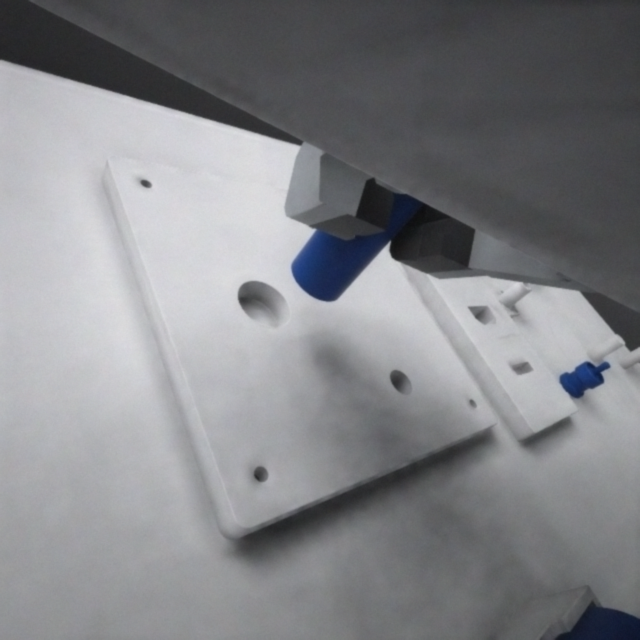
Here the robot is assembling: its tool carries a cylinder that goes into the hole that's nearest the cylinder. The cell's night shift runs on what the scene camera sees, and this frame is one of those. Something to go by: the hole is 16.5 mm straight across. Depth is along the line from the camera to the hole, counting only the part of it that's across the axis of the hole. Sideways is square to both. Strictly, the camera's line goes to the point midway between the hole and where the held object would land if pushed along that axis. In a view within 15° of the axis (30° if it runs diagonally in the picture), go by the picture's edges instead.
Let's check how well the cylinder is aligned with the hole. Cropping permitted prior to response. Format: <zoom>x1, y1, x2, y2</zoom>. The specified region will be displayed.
<zoom>220, 210, 380, 370</zoom>
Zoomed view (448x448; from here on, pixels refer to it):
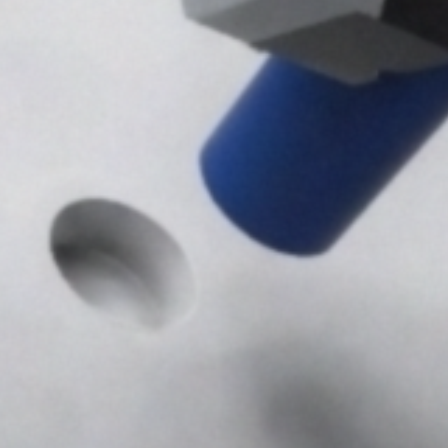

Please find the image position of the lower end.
[268, 195]

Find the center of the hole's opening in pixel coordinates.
[126, 261]

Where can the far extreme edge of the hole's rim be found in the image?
[159, 223]

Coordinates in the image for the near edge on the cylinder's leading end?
[239, 234]

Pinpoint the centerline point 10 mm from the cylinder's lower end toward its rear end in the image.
[326, 124]

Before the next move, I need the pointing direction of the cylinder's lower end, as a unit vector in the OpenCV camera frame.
[-0.53, 0.59, 0.61]

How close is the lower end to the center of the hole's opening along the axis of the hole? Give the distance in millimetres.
17 mm

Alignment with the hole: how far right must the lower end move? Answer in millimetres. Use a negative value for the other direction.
-7

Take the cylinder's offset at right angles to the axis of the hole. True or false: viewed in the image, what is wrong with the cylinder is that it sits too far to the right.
True

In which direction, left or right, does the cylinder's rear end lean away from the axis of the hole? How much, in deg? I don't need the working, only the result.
0°

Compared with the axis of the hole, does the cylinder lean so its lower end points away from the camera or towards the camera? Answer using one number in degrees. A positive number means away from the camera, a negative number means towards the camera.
0

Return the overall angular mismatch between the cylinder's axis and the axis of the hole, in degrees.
0
